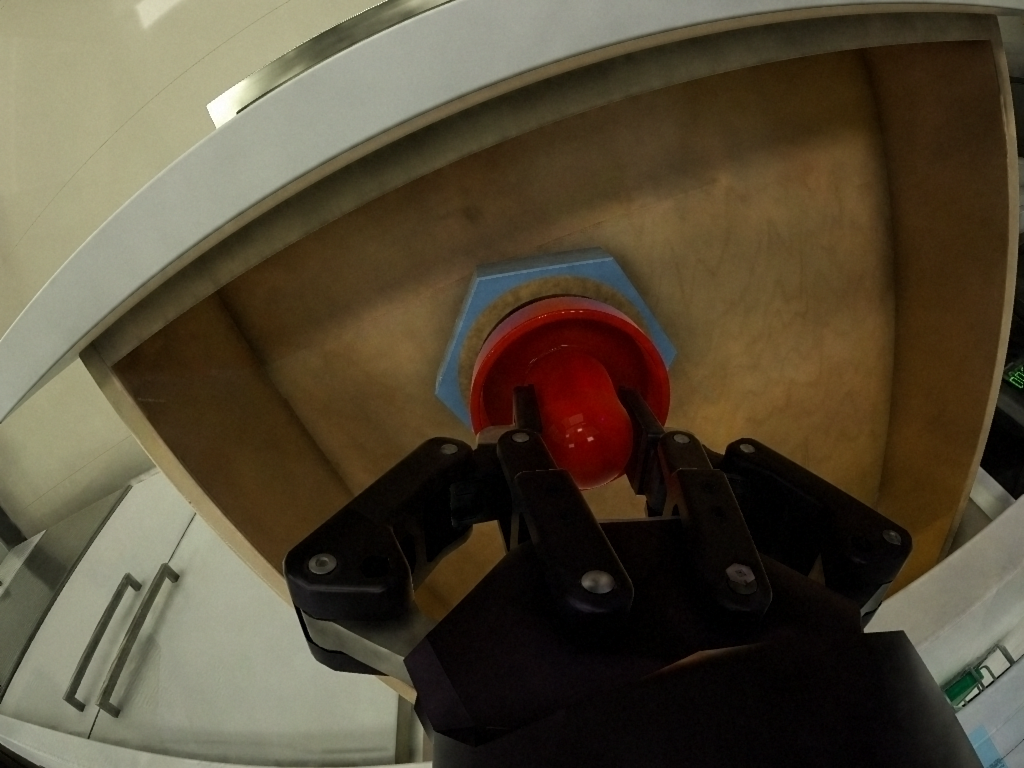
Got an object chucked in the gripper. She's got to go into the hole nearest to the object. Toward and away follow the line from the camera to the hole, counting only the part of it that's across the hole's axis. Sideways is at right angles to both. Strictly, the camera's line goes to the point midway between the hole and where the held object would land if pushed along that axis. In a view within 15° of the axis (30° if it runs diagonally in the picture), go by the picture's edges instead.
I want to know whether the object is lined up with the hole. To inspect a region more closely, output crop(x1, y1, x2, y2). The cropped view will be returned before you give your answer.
crop(410, 130, 840, 560)
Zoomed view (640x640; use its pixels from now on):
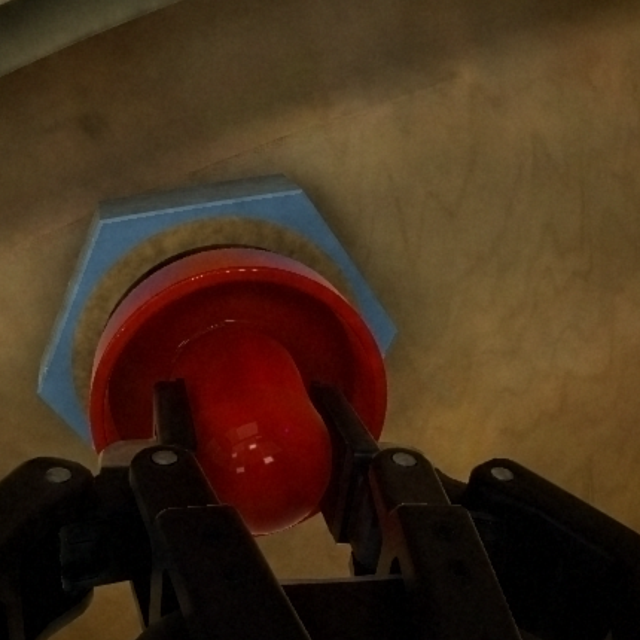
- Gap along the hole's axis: 27.5 mm

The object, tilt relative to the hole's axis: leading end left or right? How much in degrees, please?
Right, 1°

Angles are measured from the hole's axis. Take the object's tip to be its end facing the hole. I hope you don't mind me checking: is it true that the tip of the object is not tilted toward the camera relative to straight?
Yes

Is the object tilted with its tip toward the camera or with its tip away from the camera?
It's tilted 5° with its tip away from the camera.
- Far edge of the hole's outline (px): (257, 456)
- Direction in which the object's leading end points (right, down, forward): [-0.03, -0.39, 0.92]
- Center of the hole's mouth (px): (222, 362)
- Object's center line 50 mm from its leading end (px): (264, 481)

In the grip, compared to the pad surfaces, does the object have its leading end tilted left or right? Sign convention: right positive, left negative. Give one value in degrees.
0
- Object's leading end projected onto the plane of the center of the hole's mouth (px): (215, 340)
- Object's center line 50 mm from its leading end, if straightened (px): (274, 496)
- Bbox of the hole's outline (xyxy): [98, 243, 340, 464]

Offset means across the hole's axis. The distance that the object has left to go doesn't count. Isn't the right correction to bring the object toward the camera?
No

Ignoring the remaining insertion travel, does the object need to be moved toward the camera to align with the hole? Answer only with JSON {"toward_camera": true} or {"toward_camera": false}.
{"toward_camera": false}
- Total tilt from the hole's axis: 5°
